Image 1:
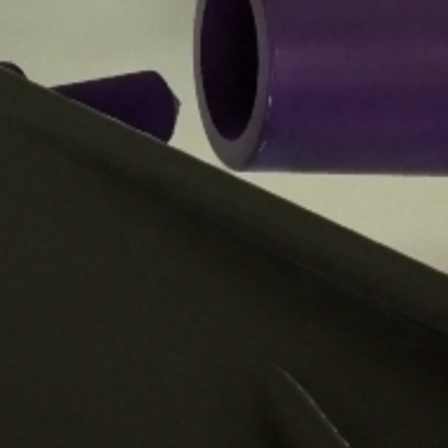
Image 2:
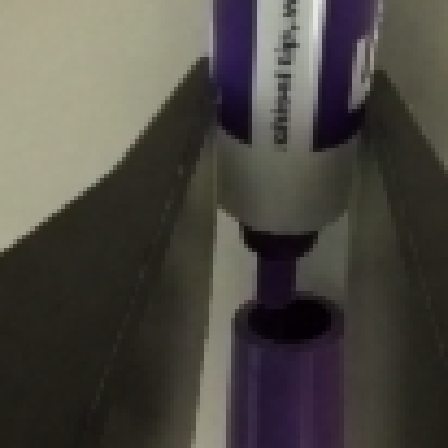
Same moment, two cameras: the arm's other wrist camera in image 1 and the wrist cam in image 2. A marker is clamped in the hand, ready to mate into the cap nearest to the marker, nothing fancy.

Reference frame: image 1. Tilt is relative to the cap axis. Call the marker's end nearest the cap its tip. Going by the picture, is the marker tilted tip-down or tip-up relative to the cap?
tip-up
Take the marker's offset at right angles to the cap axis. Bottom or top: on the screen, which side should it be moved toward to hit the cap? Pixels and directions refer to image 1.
top
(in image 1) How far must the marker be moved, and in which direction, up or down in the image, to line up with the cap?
3.0 mm up
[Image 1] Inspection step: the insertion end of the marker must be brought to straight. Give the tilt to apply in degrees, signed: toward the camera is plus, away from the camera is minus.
13°
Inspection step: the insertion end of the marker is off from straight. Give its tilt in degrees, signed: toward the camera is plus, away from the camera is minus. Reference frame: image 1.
-13°
